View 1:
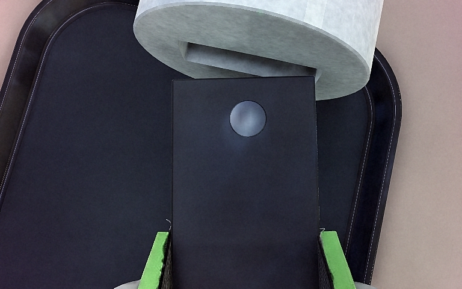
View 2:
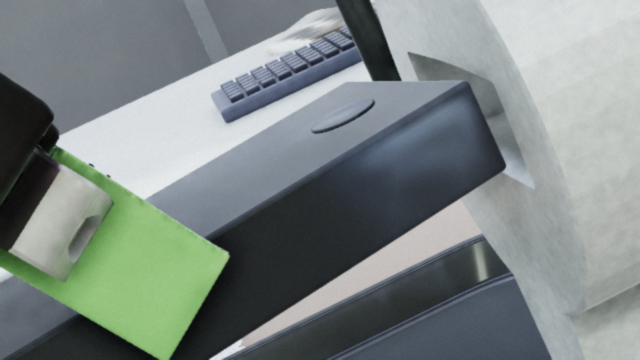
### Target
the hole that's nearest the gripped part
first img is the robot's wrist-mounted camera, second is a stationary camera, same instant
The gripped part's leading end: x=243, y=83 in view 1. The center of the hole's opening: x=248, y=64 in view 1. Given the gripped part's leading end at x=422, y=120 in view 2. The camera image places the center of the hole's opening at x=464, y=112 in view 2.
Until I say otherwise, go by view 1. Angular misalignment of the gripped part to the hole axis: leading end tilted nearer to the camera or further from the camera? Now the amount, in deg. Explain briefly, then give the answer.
If it were straight, the gripped part would be seen about 74° from end-on
It's seen about 75° from end-on
Its back end leans 75 - 74 = 1° further from the camera, so its leading end points nearer to the camera
Answer: nearer, 1°
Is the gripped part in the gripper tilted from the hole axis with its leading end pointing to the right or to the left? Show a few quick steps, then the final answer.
Leading end at x=243, y=83
50 mm back along its center line: x=245, y=200
If it were straight, that would be at x=217, y=198
The difference has a component of 28.1 px to the right
At about 2.41 px/mm, that's 28.1 / 2.41 = 11.7 mm
Its back end leans asin(11.7 / 50) = 14° that way, so its leading end points to the left
Answer: left
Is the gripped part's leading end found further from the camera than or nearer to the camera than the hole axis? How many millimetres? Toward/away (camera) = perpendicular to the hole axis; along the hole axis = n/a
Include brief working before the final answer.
View 1: leading end at x=243, y=83, hole at x=248, y=64
View 2: leading end at x=422, y=120, hole at x=464, y=112
Let g be the gap along the axis, d the offset away from view 1's camera, and s the offset to the right in view 1
s ≈ -0.6 mm
In view 1 it looks 8.1 mm out along the axis: 0.95 g + 0.33 d = 8.1
In view 2 it looks -2.6 mm across the axis (down is positive): 0.95 d + 0.32 s = -2.6
Solving: g = 9.4 mm, d = -2.5 mm
Answer: nearer, 2.5 mm
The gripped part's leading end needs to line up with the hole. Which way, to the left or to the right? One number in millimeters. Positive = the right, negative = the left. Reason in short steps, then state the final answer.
Leading end at x=243, y=83, hole at x=248, y=64
Gap along the axis ≈ 9.5 mm
Pushed straight in, it lands at x=247, y=62
Its miss has a component of 1.4 px to the left
Scale that way ≈ 2.3 px/mm
Offset = 1.4 / 2.3 = 0.6 mm
Answer: +0.6
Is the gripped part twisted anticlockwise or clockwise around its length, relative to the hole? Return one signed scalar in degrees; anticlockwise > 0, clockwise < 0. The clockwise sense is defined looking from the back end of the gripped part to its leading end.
+1
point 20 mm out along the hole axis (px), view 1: x=238, y=108
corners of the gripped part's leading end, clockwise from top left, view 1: x=171, y=78, x=315, y=74, x=307, y=87, x=180, y=90
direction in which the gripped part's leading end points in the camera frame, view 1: [-0.02, -0.99, 0.10]
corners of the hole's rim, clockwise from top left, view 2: x=405, y=48, x=491, y=78, x=536, y=190, x=443, y=140
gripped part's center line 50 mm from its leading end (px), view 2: x=235, y=234
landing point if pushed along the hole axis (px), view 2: x=459, y=102
